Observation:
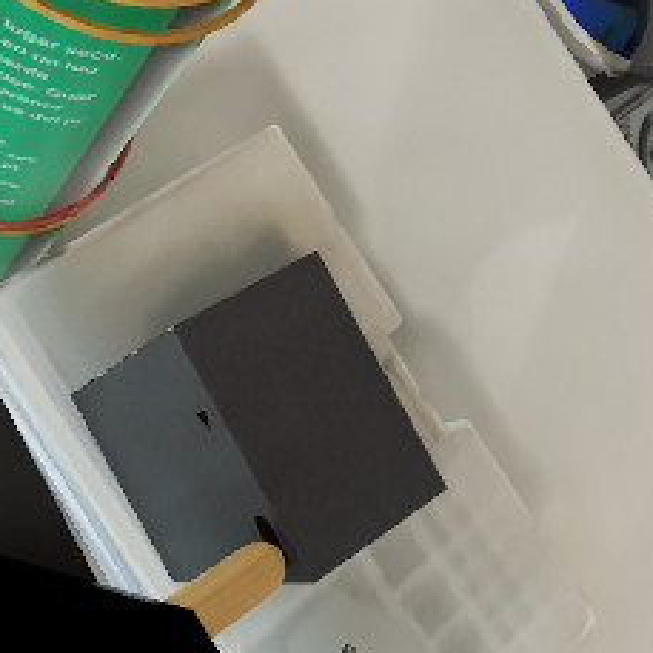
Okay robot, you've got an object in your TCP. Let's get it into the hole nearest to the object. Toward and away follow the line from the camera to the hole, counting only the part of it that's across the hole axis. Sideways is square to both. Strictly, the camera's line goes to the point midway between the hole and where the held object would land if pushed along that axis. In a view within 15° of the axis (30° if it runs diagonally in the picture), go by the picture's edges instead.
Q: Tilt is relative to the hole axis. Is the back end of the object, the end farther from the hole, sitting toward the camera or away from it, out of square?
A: Toward the camera
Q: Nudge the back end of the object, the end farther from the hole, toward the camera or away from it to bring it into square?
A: Away from it
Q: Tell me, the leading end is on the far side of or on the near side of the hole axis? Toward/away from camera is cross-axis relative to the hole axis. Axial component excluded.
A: near side
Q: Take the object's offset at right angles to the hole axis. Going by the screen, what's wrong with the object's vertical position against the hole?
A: It's low
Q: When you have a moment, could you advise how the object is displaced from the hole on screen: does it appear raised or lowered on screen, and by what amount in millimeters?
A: Lowered, 3.0 mm
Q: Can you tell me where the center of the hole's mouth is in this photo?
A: (271, 541)
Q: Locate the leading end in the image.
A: (279, 555)
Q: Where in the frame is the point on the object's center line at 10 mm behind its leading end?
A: (242, 581)
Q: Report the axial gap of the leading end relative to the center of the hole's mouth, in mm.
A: 3.1
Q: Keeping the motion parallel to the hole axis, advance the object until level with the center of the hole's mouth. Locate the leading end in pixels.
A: (291, 547)
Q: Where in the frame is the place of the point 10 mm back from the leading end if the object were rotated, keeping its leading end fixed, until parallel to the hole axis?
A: (239, 582)
